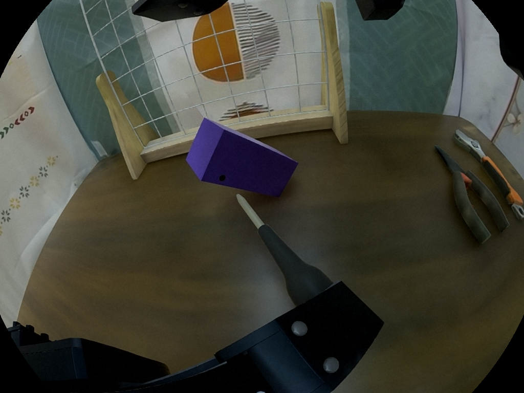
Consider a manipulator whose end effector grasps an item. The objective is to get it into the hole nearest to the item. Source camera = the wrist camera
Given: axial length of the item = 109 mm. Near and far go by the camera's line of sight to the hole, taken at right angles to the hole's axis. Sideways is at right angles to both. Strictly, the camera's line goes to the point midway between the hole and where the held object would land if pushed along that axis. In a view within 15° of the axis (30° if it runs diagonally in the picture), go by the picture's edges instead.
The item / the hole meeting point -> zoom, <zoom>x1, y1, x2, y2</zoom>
<zoom>180, 130, 280, 230</zoom>
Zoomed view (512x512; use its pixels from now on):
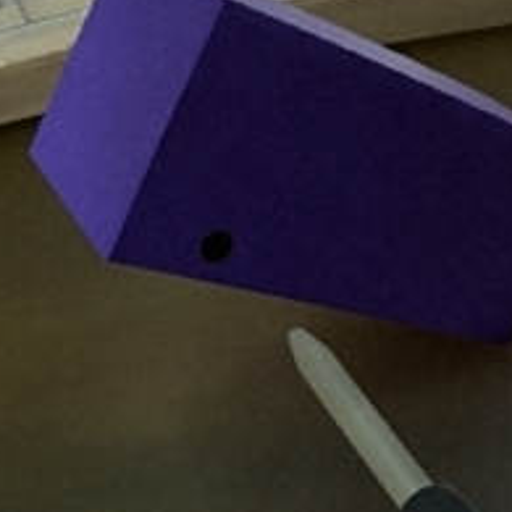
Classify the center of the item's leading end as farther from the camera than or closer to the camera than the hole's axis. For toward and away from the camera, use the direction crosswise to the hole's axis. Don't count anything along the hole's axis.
Closer
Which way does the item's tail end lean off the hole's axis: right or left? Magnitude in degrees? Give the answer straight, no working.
4° left
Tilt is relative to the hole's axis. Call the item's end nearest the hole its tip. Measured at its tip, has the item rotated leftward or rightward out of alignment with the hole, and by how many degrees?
Rightward, 4°
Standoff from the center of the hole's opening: 28.4 mm
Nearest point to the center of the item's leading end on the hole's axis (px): [305, 342]
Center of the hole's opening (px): [216, 246]
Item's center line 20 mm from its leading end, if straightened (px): [375, 420]
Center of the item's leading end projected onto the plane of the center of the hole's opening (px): [208, 239]
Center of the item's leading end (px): [295, 335]
